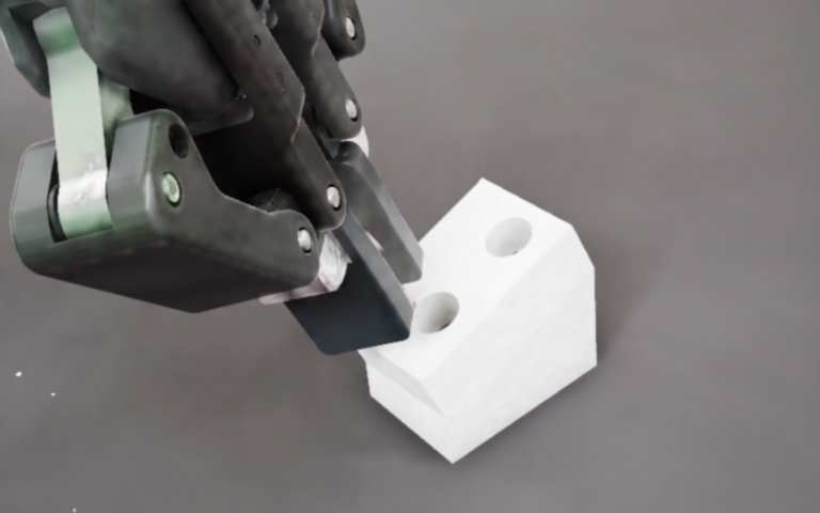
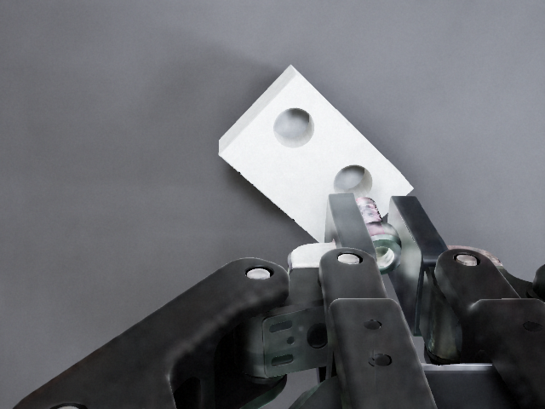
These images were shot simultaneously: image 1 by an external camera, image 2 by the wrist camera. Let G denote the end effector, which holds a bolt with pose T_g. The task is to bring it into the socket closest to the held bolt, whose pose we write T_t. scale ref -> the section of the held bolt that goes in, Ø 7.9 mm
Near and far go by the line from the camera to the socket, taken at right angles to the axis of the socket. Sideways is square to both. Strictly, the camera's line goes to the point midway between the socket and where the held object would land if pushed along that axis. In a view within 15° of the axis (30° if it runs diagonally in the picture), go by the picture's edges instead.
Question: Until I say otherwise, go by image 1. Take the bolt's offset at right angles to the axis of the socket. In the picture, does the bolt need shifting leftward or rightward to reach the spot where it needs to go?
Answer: It needs shifting rightward.

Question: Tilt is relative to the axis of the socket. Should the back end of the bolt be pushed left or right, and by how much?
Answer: Right, 7°

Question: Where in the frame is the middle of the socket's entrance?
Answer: (435, 312)

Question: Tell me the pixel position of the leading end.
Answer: (401, 310)

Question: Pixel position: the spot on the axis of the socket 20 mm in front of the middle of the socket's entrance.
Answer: (398, 256)

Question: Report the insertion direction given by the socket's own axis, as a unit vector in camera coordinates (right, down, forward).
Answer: [0.40, 0.62, 0.68]

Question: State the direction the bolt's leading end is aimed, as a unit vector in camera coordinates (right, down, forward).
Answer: [0.54, 0.59, 0.61]

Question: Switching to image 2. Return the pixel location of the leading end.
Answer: (362, 208)

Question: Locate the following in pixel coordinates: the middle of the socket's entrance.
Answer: (353, 183)

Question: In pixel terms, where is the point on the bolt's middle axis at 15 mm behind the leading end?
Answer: (373, 238)

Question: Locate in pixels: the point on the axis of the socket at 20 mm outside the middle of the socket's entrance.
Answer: (368, 210)

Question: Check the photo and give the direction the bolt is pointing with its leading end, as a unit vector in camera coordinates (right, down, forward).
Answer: [-0.06, -0.52, 0.85]

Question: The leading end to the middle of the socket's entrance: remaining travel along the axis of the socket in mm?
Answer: 5.4 mm

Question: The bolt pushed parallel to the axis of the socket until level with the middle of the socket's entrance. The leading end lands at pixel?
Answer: (358, 201)

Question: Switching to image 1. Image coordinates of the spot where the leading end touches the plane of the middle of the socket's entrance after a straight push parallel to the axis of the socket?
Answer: (411, 324)
